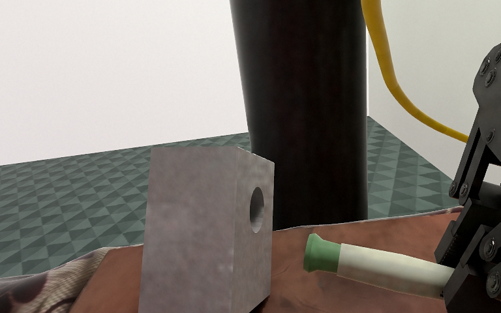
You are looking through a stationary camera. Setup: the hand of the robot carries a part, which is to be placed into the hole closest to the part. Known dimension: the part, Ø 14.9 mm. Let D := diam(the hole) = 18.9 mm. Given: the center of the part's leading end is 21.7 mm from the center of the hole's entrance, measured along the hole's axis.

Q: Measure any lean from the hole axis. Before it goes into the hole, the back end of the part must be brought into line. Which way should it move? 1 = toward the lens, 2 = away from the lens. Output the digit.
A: 1
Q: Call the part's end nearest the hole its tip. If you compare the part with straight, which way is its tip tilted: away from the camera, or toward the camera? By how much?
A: Toward the camera, 4 degrees
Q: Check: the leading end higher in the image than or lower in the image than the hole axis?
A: lower
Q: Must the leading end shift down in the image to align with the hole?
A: no
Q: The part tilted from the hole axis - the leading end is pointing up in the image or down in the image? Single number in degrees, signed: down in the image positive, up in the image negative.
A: -8
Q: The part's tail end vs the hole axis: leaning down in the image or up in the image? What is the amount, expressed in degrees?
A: down, 8°
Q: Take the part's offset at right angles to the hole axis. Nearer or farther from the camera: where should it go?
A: farther
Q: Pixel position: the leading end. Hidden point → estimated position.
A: [306, 251]
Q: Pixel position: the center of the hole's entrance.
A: [257, 209]
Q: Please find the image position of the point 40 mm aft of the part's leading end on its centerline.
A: [421, 278]
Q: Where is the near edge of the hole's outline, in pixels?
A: [249, 207]
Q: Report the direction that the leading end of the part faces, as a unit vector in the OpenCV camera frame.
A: [-0.94, -0.14, 0.30]
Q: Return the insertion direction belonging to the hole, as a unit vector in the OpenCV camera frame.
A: [-0.94, 0.00, 0.34]
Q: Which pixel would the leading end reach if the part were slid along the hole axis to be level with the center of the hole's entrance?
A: [253, 246]
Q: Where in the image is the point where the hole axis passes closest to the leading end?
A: [309, 212]
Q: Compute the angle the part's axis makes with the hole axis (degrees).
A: 9°
